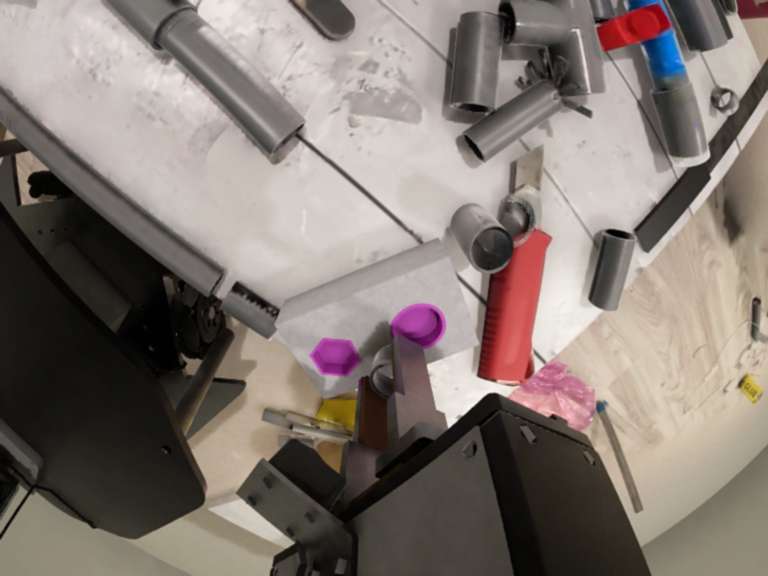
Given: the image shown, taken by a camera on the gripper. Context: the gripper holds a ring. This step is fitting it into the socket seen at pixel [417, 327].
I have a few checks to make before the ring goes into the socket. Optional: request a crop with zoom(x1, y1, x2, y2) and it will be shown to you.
zoom(300, 280, 450, 430)
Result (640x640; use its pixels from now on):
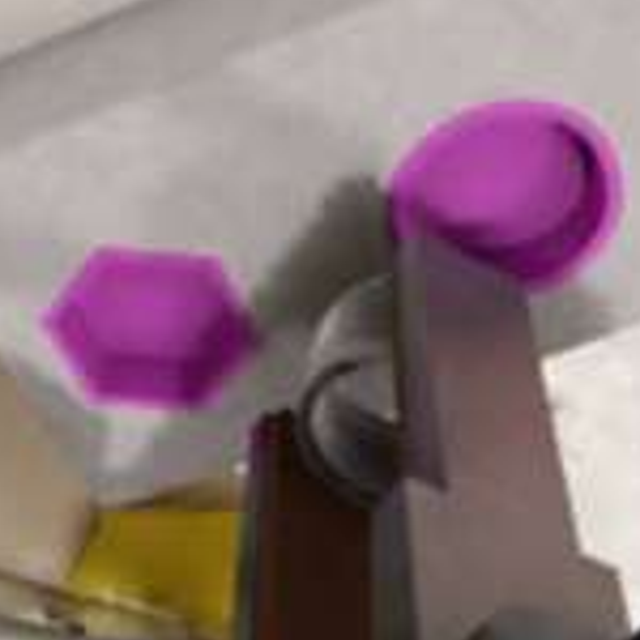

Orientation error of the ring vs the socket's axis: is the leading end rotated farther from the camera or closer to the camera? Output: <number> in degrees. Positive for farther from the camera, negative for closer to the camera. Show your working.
Leading end at (413, 354)
10 mm back along its center line: (402, 398)
If it were straight, that would be at (419, 402)
The difference has a component of 5.8 px closer to the camera
At about 6.08 px/mm, that's 5.8 / 6.08 = 1.0 mm
Its tail end leans asin(1.0 / 10) = 6° that way, so its leading end points farther from the camera
Answer: 6

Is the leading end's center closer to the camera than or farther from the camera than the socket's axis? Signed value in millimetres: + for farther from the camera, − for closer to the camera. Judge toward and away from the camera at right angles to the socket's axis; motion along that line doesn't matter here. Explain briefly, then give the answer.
Leading end at (413, 354), socket at (502, 204)
Gap along the axis ≈ 14.6 mm
Pushed straight in, it lands at (405, 290)
Its miss has a component of 67.4 px farther from the camera
Scale that way ≈ 6.01 px/mm
Offset = 67.4 / 6.01 = 11.2 mm
Answer: 11.2

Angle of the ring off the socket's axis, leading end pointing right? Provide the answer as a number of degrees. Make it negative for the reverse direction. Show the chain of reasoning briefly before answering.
Leading end at (413, 354)
10 mm back along its center line: (402, 398)
If it were straight, that would be at (419, 402)
The difference has a component of 15.7 px left
At about 7.94 px/mm, that's 15.7 / 7.94 = 2.0 mm
Its tail end leans asin(2.0 / 10) = 12° that way, so its leading end points right
Answer: 12

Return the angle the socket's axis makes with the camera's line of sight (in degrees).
33°

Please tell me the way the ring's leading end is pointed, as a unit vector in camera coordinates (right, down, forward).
[0.16, -0.37, 0.91]

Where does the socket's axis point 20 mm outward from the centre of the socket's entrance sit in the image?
(523, 288)
